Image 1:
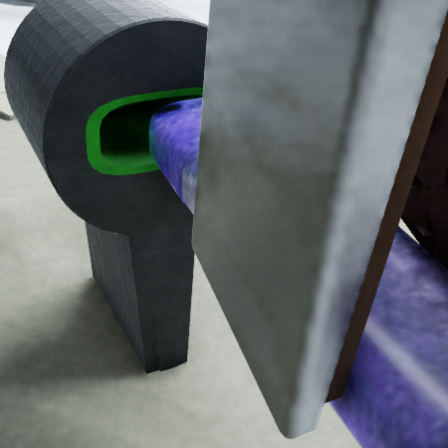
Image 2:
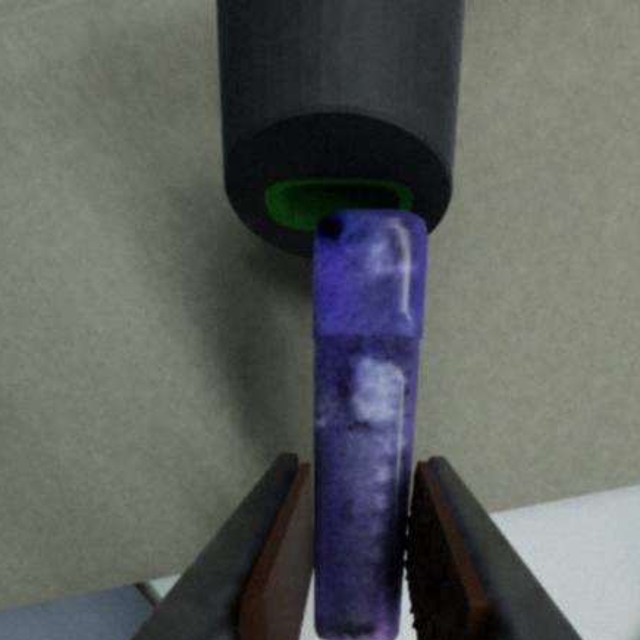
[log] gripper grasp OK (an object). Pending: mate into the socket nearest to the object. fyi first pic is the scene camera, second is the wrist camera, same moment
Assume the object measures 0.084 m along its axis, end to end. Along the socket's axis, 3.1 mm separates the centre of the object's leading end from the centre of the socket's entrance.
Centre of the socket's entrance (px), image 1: [162, 130]
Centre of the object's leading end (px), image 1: [200, 122]
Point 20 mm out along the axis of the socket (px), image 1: [204, 172]
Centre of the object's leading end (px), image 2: [371, 221]
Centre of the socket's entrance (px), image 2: [338, 207]
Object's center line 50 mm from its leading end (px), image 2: [361, 498]
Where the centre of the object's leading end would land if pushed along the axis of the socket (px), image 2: [371, 201]
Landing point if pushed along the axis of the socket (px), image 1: [194, 116]
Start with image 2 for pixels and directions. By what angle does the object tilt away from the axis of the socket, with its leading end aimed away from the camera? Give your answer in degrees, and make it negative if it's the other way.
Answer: -5
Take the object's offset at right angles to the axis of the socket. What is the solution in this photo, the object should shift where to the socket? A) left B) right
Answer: A
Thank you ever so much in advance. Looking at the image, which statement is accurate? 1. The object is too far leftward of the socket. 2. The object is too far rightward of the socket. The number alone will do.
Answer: 2
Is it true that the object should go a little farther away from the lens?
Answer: Yes
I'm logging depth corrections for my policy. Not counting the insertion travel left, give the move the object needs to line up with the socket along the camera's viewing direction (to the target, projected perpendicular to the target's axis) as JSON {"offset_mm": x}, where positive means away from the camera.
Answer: {"offset_mm": 1.9}
